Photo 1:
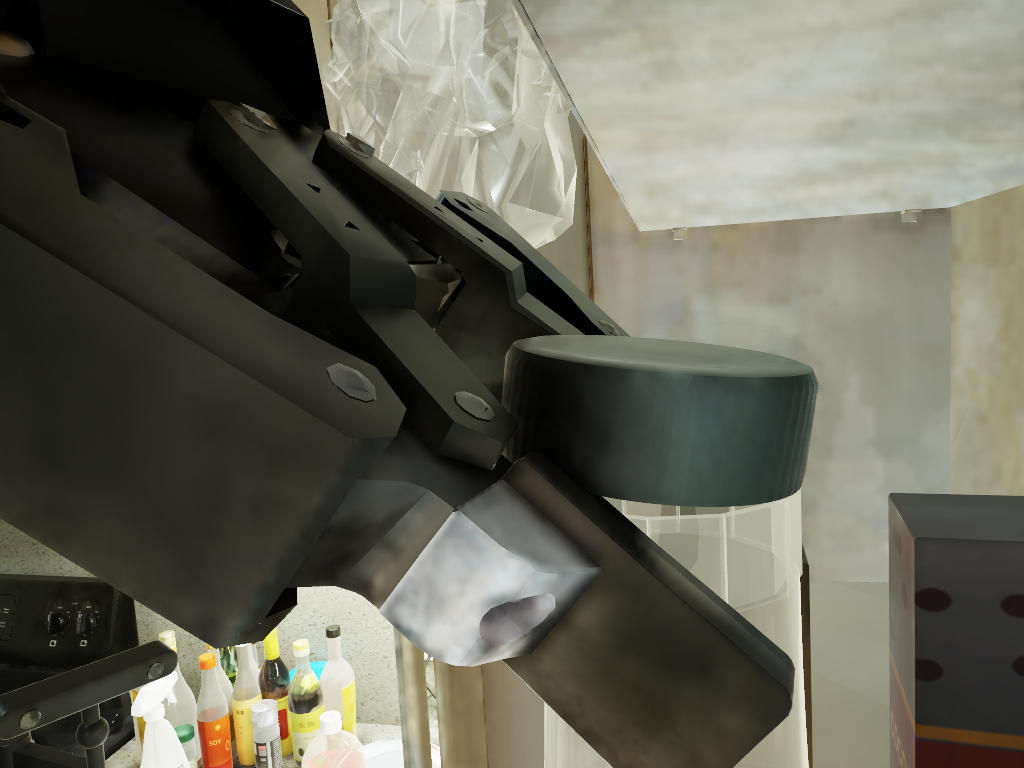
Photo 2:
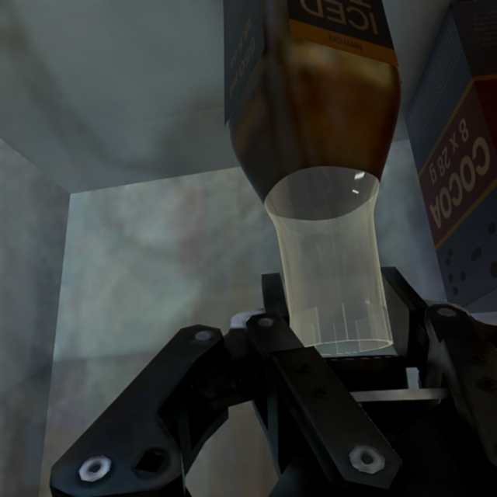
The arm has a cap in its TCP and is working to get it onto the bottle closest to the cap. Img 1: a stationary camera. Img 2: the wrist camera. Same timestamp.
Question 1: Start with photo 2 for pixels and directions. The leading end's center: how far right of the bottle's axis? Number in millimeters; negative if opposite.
-0.4

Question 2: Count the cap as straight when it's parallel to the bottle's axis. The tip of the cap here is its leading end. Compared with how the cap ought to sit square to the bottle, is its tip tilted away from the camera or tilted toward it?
Toward it

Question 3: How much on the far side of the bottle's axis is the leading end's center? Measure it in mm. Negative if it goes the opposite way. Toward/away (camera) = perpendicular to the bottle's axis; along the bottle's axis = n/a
-2.4

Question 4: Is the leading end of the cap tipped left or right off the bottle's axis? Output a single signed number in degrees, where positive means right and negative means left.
2
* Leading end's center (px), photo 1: [645, 460]
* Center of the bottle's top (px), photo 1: [663, 483]
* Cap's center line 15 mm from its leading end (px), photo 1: [656, 353]
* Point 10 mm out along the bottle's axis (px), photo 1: [661, 412]
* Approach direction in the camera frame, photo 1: [0.05, 0.99, 0.10]
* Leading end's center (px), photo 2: [342, 357]
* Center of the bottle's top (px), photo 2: [342, 348]
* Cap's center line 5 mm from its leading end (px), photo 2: [343, 372]
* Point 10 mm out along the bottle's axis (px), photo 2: [346, 377]
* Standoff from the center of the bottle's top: 3.4 mm
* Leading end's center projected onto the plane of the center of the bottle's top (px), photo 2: [340, 347]
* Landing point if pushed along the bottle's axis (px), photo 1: [646, 484]
